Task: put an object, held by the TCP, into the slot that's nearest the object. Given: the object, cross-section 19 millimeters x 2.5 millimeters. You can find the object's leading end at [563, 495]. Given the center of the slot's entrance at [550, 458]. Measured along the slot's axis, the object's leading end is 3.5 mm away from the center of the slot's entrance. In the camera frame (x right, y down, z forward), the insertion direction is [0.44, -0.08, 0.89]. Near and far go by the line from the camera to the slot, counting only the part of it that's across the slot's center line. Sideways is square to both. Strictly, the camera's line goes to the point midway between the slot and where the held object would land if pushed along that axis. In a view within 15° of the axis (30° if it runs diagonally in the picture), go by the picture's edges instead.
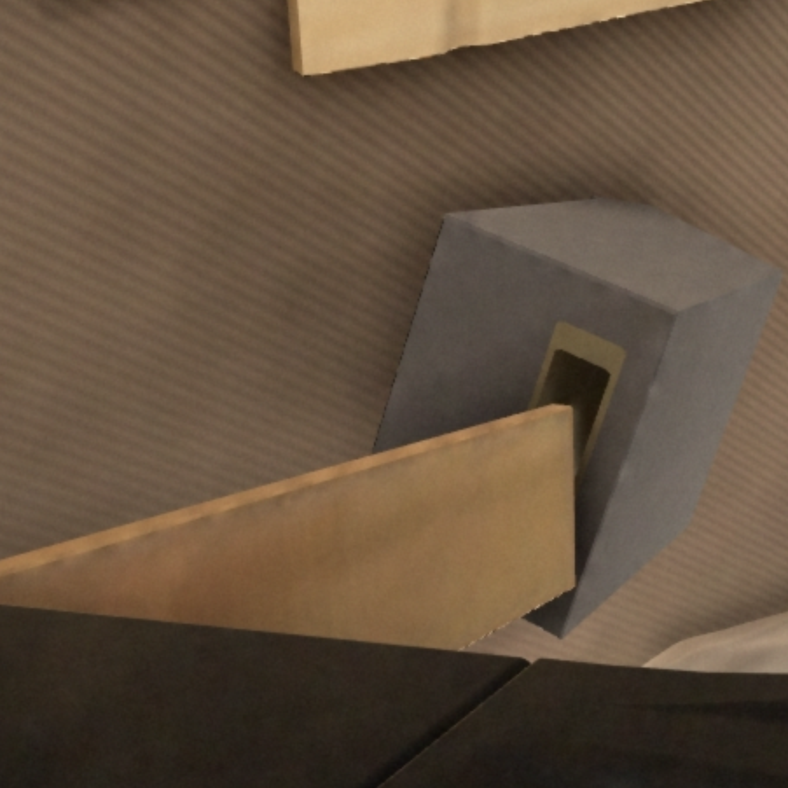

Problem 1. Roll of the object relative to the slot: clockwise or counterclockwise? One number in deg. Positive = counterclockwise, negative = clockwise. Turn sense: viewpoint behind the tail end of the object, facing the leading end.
+21.3

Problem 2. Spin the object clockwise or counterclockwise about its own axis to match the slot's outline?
clockwise

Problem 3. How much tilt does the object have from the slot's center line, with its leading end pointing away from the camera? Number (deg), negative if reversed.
-3.9

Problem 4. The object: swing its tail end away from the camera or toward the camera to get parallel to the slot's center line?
toward

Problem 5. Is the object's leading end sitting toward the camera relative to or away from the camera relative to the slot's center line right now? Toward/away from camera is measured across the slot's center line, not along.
toward

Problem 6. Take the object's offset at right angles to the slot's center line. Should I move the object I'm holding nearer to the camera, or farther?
I should move it farther.

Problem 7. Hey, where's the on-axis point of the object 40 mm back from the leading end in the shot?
[312, 599]

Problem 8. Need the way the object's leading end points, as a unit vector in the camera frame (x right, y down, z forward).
[0.53, -0.04, 0.84]

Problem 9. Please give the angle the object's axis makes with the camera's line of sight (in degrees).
31.3°

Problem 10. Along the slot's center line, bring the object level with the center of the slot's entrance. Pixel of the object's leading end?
[575, 487]
